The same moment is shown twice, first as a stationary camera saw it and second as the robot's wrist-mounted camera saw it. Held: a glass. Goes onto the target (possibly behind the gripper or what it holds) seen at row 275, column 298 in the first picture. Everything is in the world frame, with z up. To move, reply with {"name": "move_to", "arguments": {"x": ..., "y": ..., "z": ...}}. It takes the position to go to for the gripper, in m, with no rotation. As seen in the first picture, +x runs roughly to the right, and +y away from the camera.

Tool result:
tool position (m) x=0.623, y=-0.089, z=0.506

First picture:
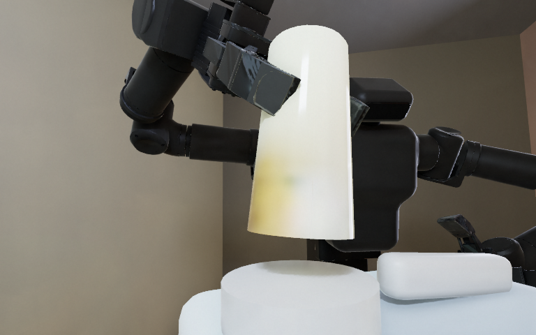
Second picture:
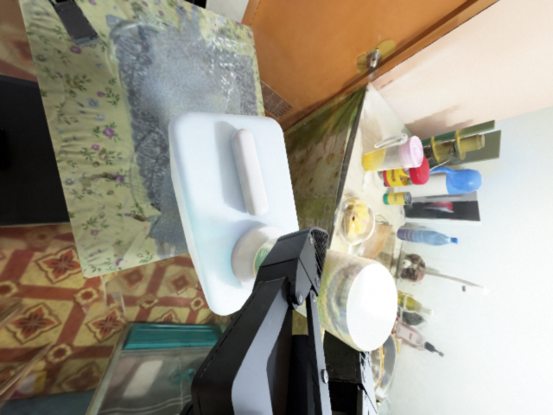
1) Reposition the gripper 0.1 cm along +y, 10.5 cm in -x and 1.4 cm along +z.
{"name": "move_to", "arguments": {"x": 0.518, "y": -0.088, "z": 0.520}}
